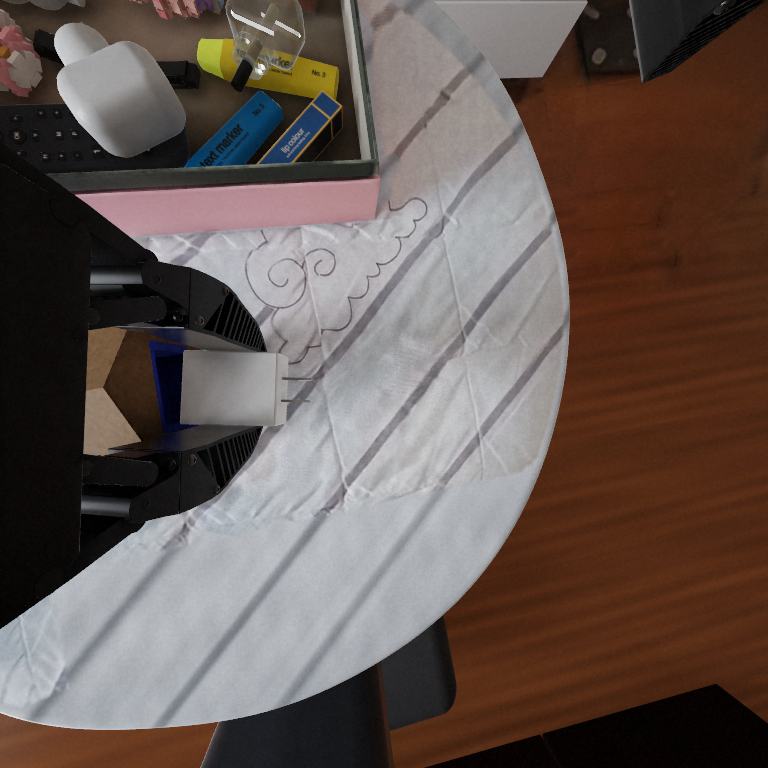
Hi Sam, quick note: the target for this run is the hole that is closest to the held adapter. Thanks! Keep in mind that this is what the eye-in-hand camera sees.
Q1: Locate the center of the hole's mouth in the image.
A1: [175, 386]
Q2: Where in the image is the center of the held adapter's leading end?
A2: [191, 387]
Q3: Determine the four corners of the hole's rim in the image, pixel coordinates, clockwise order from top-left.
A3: [153, 349], [184, 353], [195, 420], [165, 425]
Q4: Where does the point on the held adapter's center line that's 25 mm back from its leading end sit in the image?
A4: [240, 388]
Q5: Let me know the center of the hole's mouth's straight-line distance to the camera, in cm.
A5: 20.3 cm
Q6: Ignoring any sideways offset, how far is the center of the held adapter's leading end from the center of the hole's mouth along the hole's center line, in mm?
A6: 8.8 mm
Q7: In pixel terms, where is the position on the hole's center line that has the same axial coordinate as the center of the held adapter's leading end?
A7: [190, 384]
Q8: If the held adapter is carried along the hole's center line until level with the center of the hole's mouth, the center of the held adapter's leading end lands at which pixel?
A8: [176, 390]
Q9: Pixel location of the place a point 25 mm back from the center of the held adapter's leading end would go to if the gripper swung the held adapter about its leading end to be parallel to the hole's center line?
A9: [236, 379]
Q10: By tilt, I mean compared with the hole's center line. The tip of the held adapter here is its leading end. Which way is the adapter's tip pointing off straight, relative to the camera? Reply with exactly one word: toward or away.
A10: toward
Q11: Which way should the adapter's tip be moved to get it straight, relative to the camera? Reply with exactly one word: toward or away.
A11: away
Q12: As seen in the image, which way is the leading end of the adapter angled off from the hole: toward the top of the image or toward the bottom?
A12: top
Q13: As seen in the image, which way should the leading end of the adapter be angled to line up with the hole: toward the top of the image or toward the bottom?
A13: bottom
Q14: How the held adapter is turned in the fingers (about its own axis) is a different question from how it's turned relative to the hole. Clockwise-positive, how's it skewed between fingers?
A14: +2°
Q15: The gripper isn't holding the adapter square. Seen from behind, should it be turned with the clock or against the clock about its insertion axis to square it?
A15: It should be turned against the clock.
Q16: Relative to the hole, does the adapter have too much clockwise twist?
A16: Yes.
